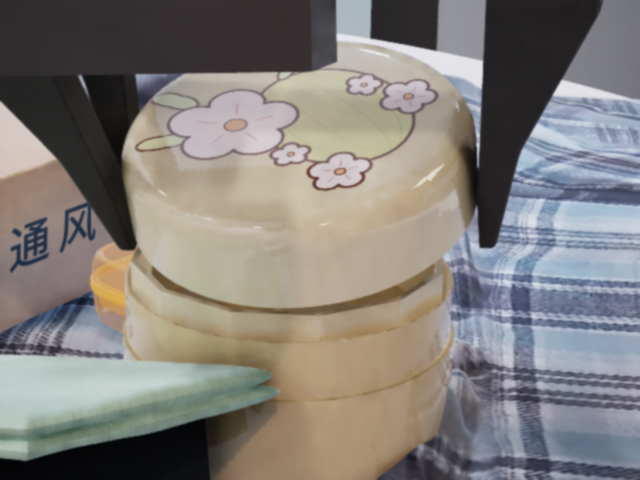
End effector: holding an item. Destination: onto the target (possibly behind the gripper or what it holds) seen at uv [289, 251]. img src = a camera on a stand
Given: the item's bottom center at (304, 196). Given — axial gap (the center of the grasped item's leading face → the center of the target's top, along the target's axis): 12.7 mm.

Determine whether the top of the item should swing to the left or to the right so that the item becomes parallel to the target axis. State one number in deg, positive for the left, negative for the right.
-6
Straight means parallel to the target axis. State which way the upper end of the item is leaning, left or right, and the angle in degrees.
Left, 6 degrees
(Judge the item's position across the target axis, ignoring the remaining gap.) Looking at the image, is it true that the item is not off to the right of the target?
No
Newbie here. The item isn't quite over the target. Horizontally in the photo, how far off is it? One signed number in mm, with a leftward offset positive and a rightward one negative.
-3.0 mm
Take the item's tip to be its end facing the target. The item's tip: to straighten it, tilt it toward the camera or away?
Toward, by 16°.
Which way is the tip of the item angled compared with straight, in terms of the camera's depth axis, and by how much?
Away from the camera, 16°
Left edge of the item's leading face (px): (132, 209)
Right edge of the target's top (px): (445, 253)
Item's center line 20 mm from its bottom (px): (294, 118)
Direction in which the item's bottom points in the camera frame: [0.09, 0.79, 0.60]
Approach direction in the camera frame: [-0.02, 0.93, 0.36]
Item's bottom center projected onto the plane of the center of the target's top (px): (303, 250)
